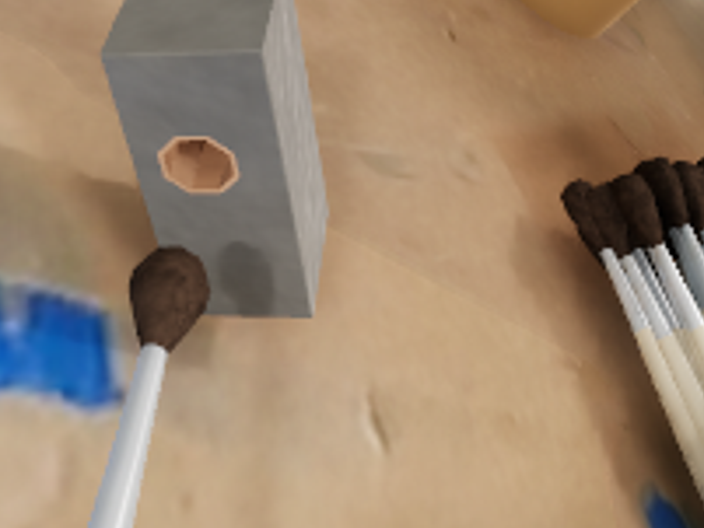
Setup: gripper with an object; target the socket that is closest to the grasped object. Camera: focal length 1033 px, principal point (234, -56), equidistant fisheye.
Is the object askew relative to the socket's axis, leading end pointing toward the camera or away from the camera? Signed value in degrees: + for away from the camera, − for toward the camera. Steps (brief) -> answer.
Leading end at (176, 259)
30 mm back along its center line: (140, 405)
If it were straight, that would be at (133, 414)
The difference has a component of 9.5 px toward the camera
At about 3.56 px/mm, that's 9.5 / 3.56 = 2.7 mm
Its tail end leans asin(2.7 / 30) = 5° that way, so its leading end points away from the camera
Answer: 5
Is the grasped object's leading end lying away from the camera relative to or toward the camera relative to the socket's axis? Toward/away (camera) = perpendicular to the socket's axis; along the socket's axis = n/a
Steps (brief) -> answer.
Leading end at (176, 259), socket at (198, 165)
Gap along the axis ≈ 29.9 mm
Pushed straight in, it lands at (211, 136)
Its miss has a component of 32.0 px toward the camera
Scale that way ≈ 3.89 px/mm
Offset = 32.0 / 3.89 = 8.2 mm
Answer: Toward
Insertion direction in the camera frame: [0.16, -0.52, 0.84]
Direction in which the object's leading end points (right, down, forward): [0.13, -0.45, 0.88]
